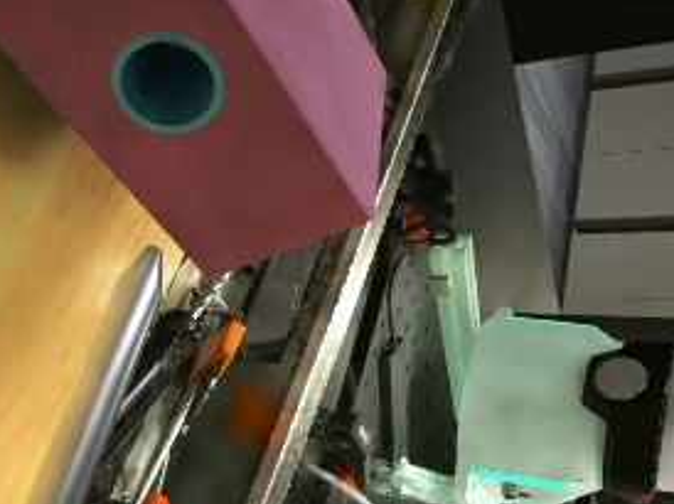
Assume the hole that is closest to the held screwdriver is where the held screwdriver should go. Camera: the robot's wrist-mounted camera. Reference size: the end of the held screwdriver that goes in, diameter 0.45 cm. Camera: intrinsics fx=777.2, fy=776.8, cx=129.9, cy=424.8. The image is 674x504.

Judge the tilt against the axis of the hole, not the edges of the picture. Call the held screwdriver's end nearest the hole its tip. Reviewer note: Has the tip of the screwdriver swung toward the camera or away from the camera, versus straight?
The tip has swung 10° toward the camera.
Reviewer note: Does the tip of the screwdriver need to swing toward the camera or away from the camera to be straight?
The tip needs to swing 10° away from the camera.
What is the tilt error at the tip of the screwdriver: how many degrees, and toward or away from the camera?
10° toward the camera
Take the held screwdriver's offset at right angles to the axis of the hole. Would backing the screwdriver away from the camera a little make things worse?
Yes
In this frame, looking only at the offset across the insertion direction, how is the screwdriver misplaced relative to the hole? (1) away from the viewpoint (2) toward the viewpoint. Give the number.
1
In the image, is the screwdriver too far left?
No
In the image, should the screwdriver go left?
Yes
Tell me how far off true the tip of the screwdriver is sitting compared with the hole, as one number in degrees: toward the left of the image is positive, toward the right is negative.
-6°
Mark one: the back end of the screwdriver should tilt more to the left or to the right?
right
